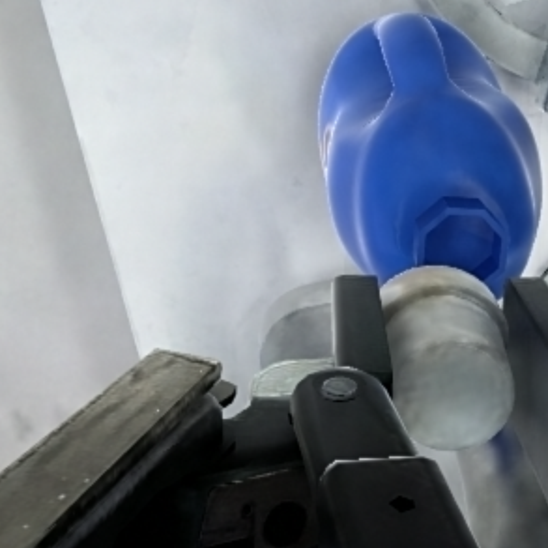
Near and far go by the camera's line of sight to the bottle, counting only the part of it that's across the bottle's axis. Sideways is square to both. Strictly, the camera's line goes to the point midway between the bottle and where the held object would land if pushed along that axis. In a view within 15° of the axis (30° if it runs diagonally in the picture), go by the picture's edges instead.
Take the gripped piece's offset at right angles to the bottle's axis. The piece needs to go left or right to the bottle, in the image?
Right
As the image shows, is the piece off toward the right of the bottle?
No
